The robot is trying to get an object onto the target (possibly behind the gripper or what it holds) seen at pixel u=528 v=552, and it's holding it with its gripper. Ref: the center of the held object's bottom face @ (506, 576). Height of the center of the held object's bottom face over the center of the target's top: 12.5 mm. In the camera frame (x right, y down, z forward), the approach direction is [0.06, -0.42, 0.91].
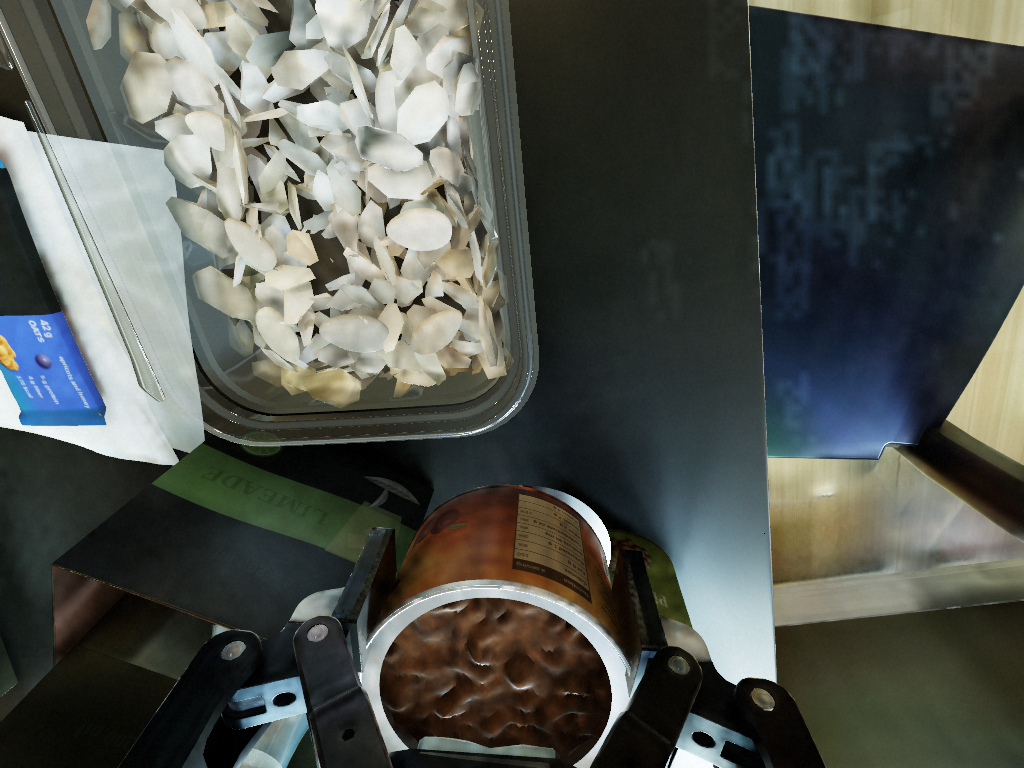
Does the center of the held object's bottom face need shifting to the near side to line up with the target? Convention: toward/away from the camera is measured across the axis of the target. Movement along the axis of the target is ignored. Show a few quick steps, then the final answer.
Leading end at (506, 576), target at (528, 552)
Gap along the axis ≈ 12.5 mm
Pushed straight on, it lands at (508, 554)
Its miss has a component of 3.9 px to the far side
Scale that way ≈ 1.71 px/mm
Offset = 3.9 / 1.71 = 2.3 mm
Answer: Yes

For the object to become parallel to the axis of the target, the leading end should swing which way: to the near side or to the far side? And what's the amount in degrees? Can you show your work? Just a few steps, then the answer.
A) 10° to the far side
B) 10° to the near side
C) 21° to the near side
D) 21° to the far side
Leading end at (506, 576)
50 mm back along its center line: (496, 677)
If it were straight, that would be at (495, 697)
The difference has a component of 17.4 px to the near side
At about 1.98 px/mm, that's 17.4 / 1.98 = 8.8 mm
Its back end leans asin(8.8 / 50) = 10° that way, so its leading end points to the far side
Answer: B

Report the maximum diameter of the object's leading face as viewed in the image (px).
202

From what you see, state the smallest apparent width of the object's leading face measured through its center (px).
173

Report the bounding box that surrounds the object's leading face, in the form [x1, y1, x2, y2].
[407, 484, 608, 659]

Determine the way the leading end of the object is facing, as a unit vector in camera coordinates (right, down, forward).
[0.05, -0.25, 0.97]

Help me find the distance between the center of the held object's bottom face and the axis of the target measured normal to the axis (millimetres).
9.2
